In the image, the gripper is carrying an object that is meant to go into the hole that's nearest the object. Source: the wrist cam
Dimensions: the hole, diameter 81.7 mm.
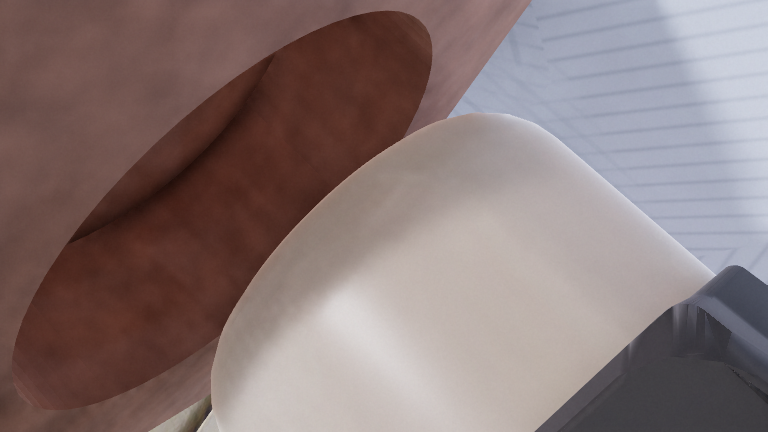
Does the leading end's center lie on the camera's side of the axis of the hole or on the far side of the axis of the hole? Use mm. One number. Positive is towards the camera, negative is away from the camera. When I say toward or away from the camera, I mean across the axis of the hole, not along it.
-19
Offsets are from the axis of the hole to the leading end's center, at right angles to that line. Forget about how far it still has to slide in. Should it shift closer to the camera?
Yes
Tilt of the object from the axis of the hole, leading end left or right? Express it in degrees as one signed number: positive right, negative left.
0
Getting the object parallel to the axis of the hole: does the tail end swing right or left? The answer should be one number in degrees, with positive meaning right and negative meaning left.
0
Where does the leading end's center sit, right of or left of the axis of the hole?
right
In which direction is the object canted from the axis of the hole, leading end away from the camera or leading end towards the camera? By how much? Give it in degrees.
1° away
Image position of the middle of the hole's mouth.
(248, 223)
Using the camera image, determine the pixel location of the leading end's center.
(342, 238)
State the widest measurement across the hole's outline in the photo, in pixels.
545
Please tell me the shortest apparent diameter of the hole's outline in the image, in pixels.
188
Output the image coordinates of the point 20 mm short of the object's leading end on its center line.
(421, 319)
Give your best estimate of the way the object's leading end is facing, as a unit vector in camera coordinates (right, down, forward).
[-0.69, -0.68, 0.25]
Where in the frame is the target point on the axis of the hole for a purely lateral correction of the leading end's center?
(281, 256)
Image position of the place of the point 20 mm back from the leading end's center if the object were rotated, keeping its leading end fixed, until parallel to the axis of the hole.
(422, 318)
